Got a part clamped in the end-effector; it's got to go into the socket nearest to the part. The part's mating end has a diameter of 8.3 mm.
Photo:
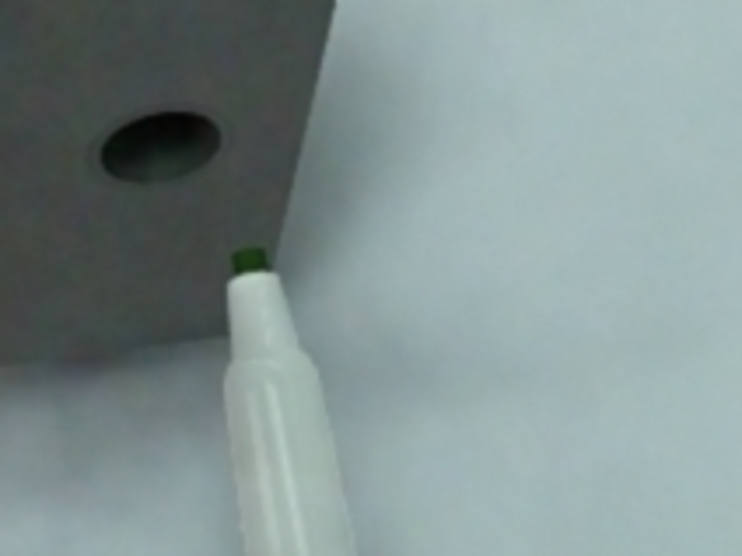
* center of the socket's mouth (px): (160, 148)
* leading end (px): (248, 254)
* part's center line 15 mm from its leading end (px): (278, 428)
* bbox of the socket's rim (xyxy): [100, 111, 221, 183]
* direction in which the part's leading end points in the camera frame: [-0.15, -0.92, 0.35]
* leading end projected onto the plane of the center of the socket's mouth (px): (215, 121)
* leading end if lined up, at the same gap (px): (190, 281)
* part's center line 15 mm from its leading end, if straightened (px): (288, 417)
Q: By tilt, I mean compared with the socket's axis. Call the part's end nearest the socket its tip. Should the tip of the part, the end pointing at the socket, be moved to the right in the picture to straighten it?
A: No
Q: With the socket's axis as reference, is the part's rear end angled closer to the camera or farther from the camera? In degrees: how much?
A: 7° farther
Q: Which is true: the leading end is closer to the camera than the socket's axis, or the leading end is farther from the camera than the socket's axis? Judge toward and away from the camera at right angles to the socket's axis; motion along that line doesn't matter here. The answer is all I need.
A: closer
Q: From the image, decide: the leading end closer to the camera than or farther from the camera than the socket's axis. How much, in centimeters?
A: 0.21 cm closer
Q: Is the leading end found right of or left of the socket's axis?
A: right
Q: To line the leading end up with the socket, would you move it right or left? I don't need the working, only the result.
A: left
